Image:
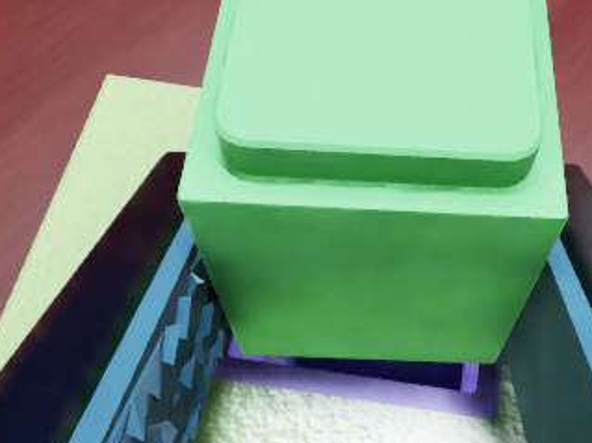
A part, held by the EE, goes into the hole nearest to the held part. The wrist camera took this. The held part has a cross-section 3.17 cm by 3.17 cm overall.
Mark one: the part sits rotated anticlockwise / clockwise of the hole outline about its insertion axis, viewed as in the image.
anticlockwise
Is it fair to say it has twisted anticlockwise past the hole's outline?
Yes
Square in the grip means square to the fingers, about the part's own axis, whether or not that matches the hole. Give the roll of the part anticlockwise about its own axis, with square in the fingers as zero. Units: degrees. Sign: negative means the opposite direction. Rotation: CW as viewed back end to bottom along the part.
-2
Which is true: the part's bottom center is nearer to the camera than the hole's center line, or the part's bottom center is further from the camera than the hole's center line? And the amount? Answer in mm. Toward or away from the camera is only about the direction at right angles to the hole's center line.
Further, 1 mm
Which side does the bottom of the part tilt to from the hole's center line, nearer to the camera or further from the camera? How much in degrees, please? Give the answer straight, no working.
Nearer, 3 degrees
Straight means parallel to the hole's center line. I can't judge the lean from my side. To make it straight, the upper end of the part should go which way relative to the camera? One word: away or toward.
toward
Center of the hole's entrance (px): (372, 258)
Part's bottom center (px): (375, 244)
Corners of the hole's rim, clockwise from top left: (284, 144), (496, 175), (476, 393), (227, 356)
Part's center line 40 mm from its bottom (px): (384, 47)
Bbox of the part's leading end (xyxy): [240, 141, 495, 364]
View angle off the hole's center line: 22 degrees
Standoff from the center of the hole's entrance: 4 mm
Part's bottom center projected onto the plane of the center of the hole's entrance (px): (375, 254)
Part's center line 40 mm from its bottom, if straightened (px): (378, 64)
